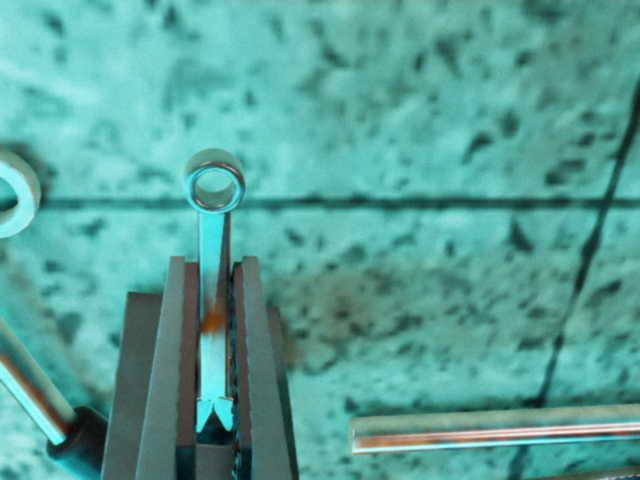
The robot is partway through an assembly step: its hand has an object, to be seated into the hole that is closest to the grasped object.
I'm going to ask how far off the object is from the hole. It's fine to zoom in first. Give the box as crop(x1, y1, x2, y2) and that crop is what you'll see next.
crop(90, 220, 350, 480)
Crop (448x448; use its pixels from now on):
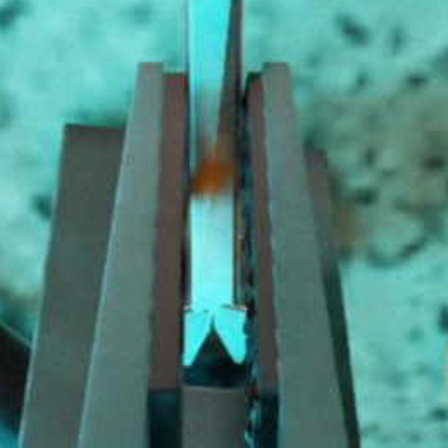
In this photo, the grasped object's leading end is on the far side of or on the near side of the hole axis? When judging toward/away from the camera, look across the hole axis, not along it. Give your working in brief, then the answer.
Leading end at [212, 355], hole at [231, 372]
Gap along the axis ≈ 5.4 mm
Pushed straight in, it lands at [207, 379]
Its miss has a component of 11.4 px to the near side
Scale that way ≈ 4.97 px/mm
Offset = 11.4 / 4.97 = 2.3 mm
Answer: near side
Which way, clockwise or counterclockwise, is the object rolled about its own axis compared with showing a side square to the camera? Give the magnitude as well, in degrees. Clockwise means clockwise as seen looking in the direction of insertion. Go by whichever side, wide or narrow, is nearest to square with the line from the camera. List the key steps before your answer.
Across its leading end, its midline runs from [175, 357] to [249, 353]
Square to the camera, that would run from [175, 356] to [249, 354]
So it's rolled about 2° counterclockwise
Answer: 2° counterclockwise
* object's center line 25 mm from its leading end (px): [212, 232]
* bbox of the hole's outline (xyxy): [179, 355, 282, 389]
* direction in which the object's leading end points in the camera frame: [-0.08, 0.84, 0.54]
